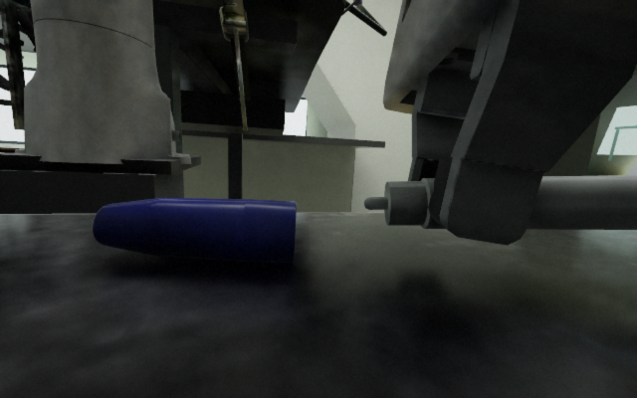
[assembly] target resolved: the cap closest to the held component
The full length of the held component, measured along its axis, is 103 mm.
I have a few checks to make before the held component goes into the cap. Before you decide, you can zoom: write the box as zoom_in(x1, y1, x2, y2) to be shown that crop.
zoom_in(240, 80, 460, 300)
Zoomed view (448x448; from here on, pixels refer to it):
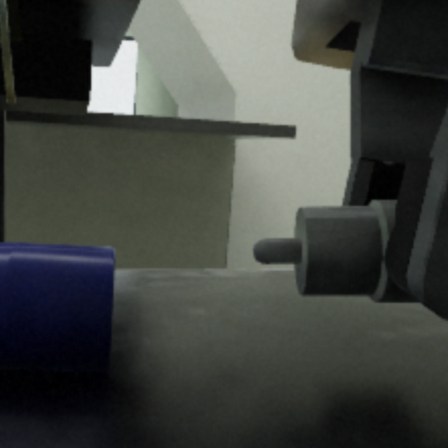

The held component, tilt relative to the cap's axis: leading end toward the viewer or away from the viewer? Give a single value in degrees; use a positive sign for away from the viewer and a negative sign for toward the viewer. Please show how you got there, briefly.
Leading end at x=252, y=251
10 mm back along its center line: x=317, y=251
If it were straight, that would be at x=314, y=254
The difference has a component of 4.6 px toward the viewer
At about 2.39 px/mm, that's 4.6 / 2.39 = 1.9 mm
Its tail end leans asin(1.9 / 10) = 11° that way, so its leading end points away from the viewer
=> 11

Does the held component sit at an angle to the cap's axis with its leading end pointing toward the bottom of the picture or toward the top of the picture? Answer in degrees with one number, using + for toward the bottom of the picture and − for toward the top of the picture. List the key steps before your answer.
Leading end at x=252, y=251
10 mm back along its center line: x=317, y=251
If it were straight, that would be at x=314, y=254
The difference has a component of 2.7 px toward the top of the picture
At about 6.32 px/mm, that's 2.7 / 6.32 = 0.4 mm
Its tail end leans asin(0.4 / 10) = 2° that way, so its leading end points toward the bottom of the picture
=> 2

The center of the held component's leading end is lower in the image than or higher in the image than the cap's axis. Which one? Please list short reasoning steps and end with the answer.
Leading end at x=252, y=251, cap at x=112, y=308
Gap along the axis ≈ 21.5 mm
Pushed straight in, it lands at x=115, y=244
Its miss has a component of 63.8 px toward the top of the picture
Scale that way ≈ 6.66 px/mm
Offset = 63.8 / 6.66 = 9.6 mm
=> Higher

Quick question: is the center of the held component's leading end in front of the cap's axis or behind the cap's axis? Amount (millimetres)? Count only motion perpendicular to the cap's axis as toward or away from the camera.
Can't tell exactly from this view: somewhere between 1.0 mm behind and 21.0 mm behind. I'd look again from closer, or from another side.

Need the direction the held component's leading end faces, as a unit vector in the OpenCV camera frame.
[-0.99, 0.01, 0.10]
